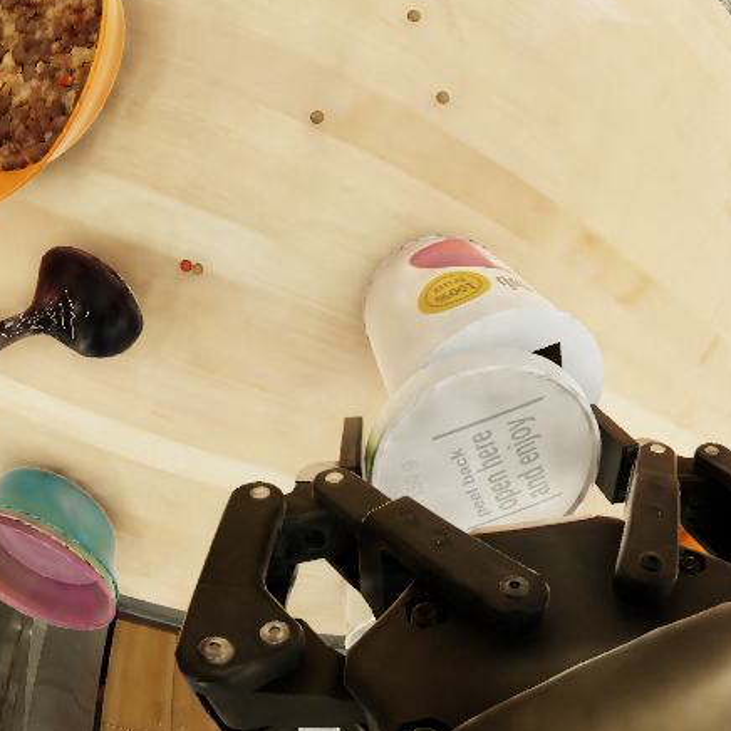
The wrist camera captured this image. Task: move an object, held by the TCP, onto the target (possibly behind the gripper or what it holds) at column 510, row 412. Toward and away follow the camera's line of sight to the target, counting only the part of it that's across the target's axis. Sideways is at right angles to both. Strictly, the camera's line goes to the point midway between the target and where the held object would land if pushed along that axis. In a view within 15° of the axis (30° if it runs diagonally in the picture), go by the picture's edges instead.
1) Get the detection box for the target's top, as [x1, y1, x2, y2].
[399, 309, 603, 492]
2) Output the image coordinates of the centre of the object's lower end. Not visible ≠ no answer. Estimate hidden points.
(485, 462)
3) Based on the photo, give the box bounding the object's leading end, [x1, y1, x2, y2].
[364, 347, 593, 551]
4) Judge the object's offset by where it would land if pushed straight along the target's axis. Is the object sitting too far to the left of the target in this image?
Yes
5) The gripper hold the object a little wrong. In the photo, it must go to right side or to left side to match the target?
Right side
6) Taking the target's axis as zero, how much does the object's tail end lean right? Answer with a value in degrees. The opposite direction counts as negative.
0
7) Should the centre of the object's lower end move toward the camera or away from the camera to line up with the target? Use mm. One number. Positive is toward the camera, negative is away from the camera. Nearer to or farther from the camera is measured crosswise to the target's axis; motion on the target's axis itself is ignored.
5
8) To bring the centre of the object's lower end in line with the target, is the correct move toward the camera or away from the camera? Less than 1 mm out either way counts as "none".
toward
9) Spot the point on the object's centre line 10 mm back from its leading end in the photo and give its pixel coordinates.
(492, 479)
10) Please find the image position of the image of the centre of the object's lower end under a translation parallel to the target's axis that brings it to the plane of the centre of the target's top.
(475, 444)
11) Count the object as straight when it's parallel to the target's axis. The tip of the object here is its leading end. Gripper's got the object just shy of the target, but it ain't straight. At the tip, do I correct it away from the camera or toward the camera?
Toward
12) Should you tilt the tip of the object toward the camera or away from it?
toward
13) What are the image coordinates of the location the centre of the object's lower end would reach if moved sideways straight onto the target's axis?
(521, 430)
